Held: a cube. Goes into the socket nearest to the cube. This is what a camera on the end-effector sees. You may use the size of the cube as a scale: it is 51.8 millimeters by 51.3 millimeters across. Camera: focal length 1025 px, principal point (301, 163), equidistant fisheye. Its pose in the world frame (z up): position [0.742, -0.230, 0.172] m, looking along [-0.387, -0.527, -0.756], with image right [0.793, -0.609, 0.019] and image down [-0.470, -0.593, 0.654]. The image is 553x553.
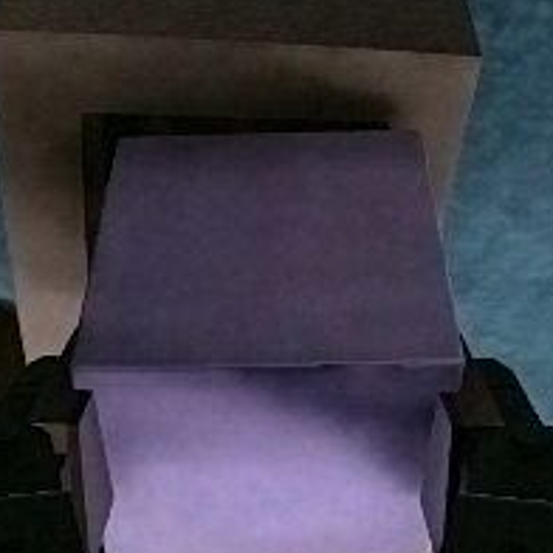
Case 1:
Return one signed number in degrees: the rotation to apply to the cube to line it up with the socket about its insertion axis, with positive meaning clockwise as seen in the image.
4
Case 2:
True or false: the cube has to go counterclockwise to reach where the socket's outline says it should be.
False.
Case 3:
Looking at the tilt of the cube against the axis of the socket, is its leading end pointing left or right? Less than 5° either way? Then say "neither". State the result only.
neither
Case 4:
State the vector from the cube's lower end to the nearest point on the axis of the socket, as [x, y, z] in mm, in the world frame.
[-8.3, 2.3, 0.0]
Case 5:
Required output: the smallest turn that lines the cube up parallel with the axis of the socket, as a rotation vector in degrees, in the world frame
[4, -3, 0]
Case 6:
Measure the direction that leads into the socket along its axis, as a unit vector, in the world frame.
[0.00, 0.00, -1.00]
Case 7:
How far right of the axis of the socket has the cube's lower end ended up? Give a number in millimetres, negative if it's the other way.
7.7
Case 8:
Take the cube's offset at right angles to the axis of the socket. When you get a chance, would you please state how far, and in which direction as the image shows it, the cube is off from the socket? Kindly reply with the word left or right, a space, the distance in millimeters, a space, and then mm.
right 7.7 mm
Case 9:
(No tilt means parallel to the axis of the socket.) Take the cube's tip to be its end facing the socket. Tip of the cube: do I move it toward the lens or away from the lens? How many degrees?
Toward the lens, 5°
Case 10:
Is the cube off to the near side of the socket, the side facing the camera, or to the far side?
near
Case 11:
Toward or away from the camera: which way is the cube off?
Toward the camera
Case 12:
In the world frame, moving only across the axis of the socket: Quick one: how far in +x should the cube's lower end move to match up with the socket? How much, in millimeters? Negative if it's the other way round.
-8.3
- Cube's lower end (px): (267, 248)
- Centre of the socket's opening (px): (225, 229)
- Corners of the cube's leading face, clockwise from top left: (110, 129), (422, 128), (400, 347), (139, 348)
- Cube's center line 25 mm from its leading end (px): (265, 350)
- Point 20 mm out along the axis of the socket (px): (221, 310)
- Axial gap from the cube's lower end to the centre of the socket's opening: 8.2 mm
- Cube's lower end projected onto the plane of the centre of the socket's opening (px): (267, 216)
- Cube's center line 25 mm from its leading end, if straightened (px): (266, 358)
